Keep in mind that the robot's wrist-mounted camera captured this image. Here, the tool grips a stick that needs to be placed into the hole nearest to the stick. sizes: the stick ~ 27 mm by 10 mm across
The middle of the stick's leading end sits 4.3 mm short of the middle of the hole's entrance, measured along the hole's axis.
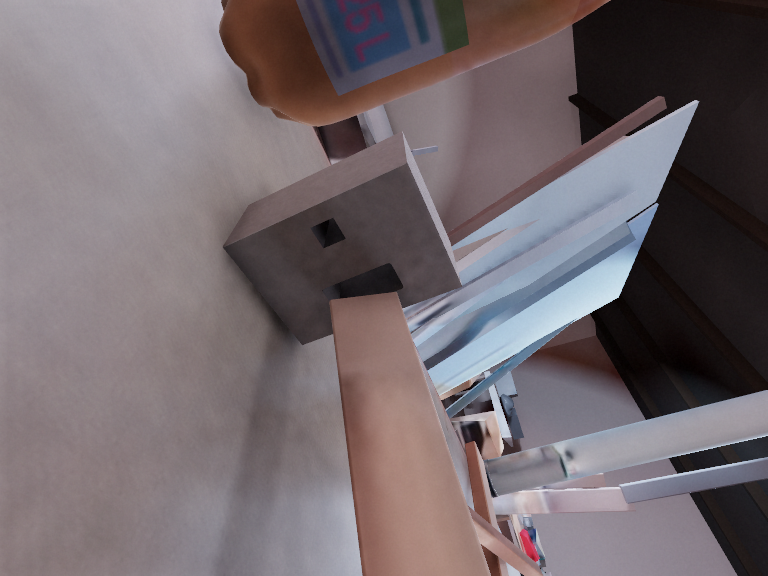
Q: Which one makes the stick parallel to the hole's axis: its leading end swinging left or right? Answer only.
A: Right
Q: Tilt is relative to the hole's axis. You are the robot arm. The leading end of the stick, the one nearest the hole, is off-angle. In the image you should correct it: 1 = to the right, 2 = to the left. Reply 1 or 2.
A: 1
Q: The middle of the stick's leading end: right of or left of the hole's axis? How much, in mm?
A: Right, 1 mm
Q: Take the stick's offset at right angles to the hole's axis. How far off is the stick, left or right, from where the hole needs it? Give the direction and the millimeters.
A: 1 mm right
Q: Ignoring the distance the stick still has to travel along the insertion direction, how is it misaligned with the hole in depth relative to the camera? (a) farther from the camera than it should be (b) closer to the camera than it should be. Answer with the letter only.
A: a
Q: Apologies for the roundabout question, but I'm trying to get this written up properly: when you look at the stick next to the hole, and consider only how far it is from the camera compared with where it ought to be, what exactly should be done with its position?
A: Move it closer to the camera
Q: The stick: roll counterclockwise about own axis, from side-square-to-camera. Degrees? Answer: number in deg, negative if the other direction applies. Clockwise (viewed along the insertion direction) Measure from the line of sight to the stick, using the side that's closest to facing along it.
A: -7
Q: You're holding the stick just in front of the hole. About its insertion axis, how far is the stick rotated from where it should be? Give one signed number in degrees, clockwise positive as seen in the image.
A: +24°
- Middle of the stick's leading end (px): x=364, y=305
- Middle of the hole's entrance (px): x=362, y=288
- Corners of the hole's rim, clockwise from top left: x=321, y=289, x=390, y=262, x=404, y=287, x=337, y=313
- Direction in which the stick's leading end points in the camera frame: [-0.18, -0.60, 0.78]
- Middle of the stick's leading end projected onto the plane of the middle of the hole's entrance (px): x=364, y=298
